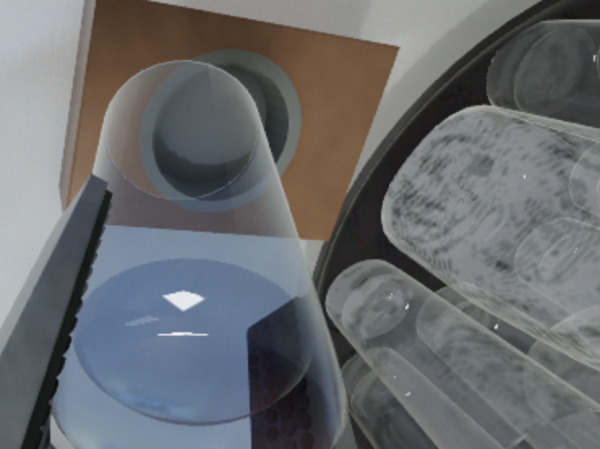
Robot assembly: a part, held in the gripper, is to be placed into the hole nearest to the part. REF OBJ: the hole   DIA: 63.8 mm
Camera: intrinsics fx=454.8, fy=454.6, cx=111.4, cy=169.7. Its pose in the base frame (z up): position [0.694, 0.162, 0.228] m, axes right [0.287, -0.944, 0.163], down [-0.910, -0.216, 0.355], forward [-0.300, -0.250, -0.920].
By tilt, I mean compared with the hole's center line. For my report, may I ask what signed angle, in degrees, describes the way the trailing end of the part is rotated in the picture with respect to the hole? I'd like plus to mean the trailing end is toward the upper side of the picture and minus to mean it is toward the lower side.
-8°

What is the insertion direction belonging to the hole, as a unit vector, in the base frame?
[0.00, 0.00, -1.00]

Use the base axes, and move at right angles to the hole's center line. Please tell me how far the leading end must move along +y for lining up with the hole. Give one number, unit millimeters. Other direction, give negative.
-25.2

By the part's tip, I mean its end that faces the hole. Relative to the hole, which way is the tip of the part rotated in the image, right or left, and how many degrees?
Right, 16 degrees

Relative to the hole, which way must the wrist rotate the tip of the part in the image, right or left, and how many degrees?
Left, 16 degrees

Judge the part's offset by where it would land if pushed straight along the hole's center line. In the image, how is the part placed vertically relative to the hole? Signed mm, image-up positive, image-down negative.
+5.8 mm

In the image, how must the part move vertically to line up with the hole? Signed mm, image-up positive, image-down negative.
-5.8 mm

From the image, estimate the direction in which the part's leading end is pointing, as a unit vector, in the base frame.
[0.22, -0.22, -0.95]
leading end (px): (179, 135)
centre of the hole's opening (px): (221, 136)
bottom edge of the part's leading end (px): (175, 200)
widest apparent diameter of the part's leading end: 156 px
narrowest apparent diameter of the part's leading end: 140 px
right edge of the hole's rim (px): (288, 132)
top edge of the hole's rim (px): (228, 63)
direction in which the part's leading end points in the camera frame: [0.11, -0.49, 0.87]
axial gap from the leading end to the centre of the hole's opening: 14.9 mm
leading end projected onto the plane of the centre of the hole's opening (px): (169, 126)
